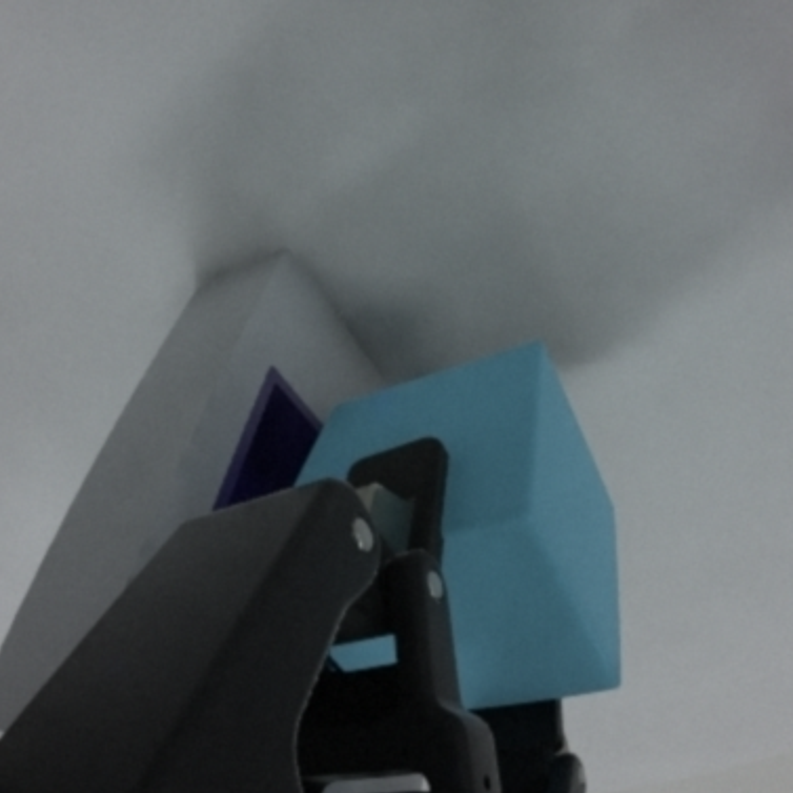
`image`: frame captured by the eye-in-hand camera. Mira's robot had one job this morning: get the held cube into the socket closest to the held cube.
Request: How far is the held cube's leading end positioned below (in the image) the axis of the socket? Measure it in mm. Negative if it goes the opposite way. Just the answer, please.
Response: 4.5
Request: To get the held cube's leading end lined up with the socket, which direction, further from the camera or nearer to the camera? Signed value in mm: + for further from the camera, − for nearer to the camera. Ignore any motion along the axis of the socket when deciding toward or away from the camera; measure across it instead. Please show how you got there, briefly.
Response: Leading end at (358, 559), socket at (316, 549)
Gap along the axis ≈ 4.7 mm
Pushed straight in, it lands at (343, 562)
Its miss has a component of 24.0 px further from the camera
Scale that way ≈ 2.24 px/mm
Offset = 24.0 / 2.24 = 10.7 mm
Answer: -10.7
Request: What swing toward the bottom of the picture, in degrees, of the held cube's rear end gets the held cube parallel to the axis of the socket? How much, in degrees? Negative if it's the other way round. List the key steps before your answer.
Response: Leading end at (358, 559)
50 mm back along its center line: (542, 520)
If it were straight, that would be at (541, 522)
The difference has a component of 1.1 px toward the top of the picture
At about 4.3 px/mm, that's 1.1 / 4.3 = 0.3 mm
Its rear end leans asin(0.3 / 50) = 0° that way
Answer: 0
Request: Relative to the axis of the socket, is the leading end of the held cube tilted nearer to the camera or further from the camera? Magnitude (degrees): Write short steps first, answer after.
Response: Leading end at (358, 559)
50 mm back along its center line: (542, 520)
If it were straight, that would be at (541, 522)
The difference has a component of 1.4 px further from the camera
At about 1.28 px/mm, that's 1.4 / 1.28 = 1.1 mm
Its rear end leans asin(1.1 / 50) = 1° that way, so its leading end points nearer to the camera
Answer: 1° nearer
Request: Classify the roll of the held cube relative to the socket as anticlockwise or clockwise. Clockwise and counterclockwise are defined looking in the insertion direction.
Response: Clockwise
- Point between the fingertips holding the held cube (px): (466, 540)
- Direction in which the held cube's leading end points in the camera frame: [-0.89, 0.32, 0.33]
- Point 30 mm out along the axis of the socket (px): (421, 528)
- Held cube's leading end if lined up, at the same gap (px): (331, 546)
